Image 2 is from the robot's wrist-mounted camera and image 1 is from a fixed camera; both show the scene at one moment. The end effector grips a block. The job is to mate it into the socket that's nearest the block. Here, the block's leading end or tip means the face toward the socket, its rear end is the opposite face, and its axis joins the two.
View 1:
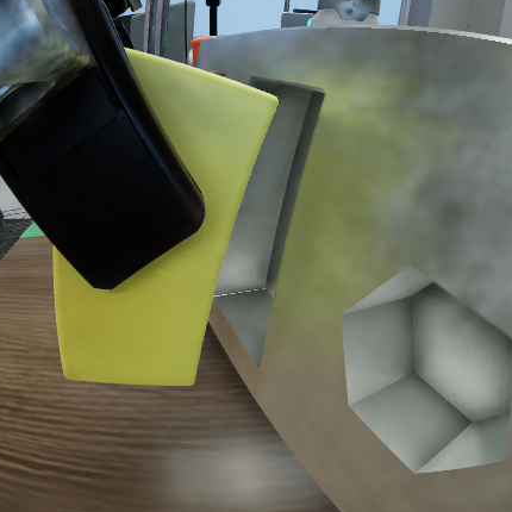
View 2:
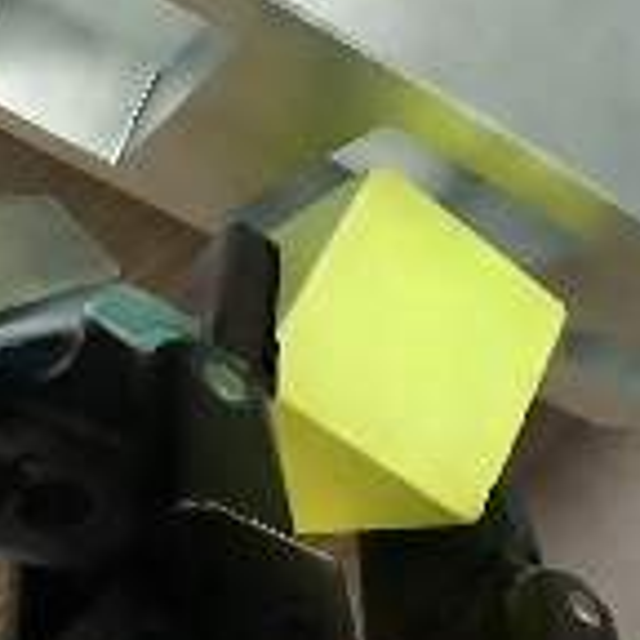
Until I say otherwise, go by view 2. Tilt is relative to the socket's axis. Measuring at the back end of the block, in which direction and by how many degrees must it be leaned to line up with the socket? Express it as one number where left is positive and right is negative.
-6.2°
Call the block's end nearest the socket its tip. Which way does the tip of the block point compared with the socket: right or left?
Right
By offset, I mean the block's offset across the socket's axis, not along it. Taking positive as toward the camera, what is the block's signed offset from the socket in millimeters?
-2 mm
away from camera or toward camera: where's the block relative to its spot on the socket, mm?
away from camera, 2 mm
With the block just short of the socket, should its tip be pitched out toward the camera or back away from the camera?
Out toward the camera
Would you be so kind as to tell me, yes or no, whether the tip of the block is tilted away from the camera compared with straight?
Yes
